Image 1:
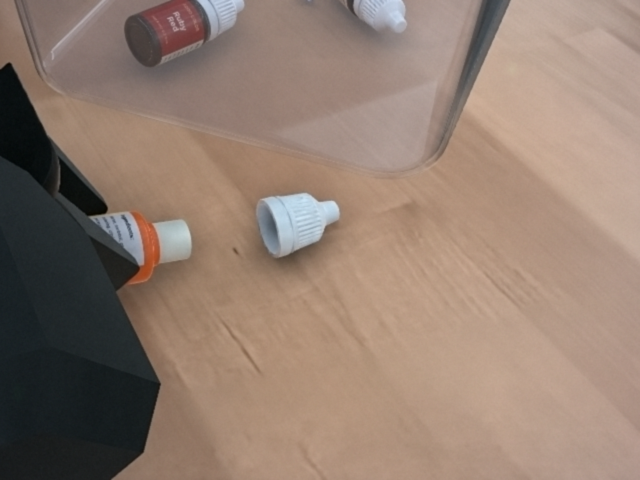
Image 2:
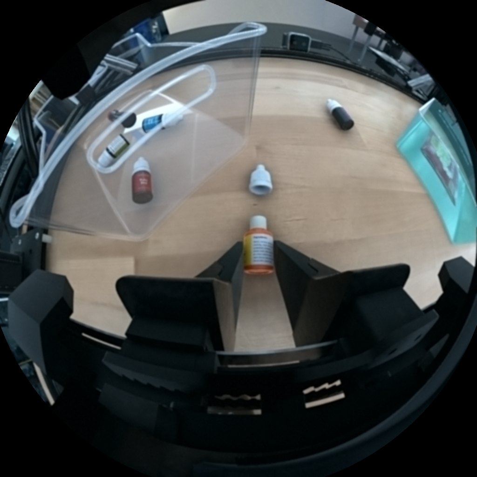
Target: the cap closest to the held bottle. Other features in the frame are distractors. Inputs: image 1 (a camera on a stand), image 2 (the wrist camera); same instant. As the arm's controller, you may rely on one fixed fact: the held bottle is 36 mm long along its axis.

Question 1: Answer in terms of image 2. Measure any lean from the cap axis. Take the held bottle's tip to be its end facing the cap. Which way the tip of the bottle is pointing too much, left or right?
It points too much to the left.
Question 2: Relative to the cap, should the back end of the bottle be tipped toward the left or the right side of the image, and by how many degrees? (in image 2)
Toward the left side, 1.8 degrees
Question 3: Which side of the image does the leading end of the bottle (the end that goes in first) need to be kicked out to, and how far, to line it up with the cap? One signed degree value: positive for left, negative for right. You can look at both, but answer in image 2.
-1.8°
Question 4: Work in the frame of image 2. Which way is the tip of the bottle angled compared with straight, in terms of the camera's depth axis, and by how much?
Away from the camera, 10.2°
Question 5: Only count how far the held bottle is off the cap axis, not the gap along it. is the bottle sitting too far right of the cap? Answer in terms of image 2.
no
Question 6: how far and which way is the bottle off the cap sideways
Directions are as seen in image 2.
2 mm left
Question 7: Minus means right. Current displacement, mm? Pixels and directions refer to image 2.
2 mm
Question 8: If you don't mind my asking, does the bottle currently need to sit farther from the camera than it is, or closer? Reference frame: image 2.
farther
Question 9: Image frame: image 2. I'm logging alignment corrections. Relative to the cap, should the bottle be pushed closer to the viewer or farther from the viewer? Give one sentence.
It should be pushed farther from the viewer.
